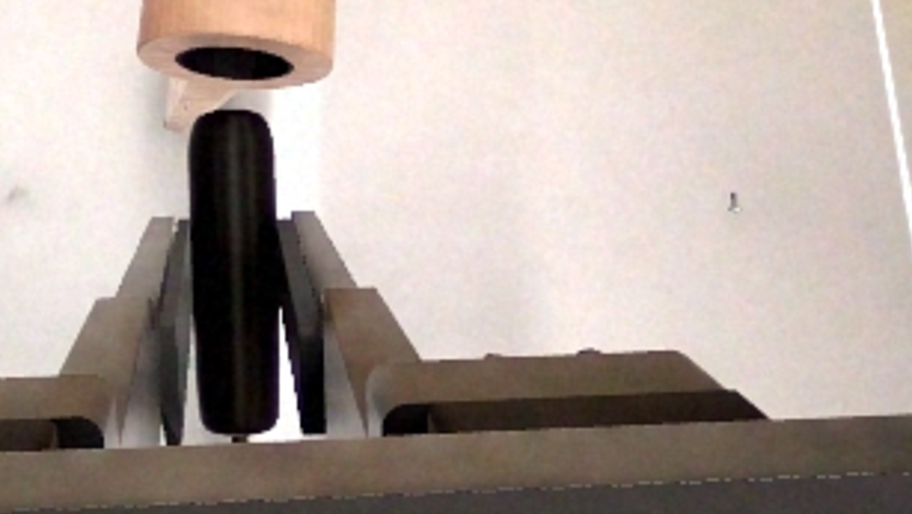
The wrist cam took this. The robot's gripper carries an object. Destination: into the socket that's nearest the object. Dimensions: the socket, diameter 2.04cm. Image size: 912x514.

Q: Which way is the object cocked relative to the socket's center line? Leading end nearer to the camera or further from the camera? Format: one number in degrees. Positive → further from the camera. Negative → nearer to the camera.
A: -0.7
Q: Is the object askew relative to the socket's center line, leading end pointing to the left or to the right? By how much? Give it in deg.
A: Left, 6.4°
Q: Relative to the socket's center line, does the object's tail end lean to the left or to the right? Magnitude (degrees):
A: Right, 6.4°
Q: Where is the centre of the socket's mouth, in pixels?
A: [234, 64]
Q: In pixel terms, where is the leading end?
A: [229, 113]
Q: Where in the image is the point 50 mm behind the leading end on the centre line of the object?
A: [239, 409]
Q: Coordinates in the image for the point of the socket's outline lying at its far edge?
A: [233, 78]
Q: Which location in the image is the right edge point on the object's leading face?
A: [266, 112]
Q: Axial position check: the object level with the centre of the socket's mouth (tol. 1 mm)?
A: No
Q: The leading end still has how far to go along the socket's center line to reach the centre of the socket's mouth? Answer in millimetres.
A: 9.4 mm
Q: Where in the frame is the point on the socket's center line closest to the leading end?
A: [230, 113]
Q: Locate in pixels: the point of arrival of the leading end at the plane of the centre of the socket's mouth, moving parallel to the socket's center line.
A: [233, 64]
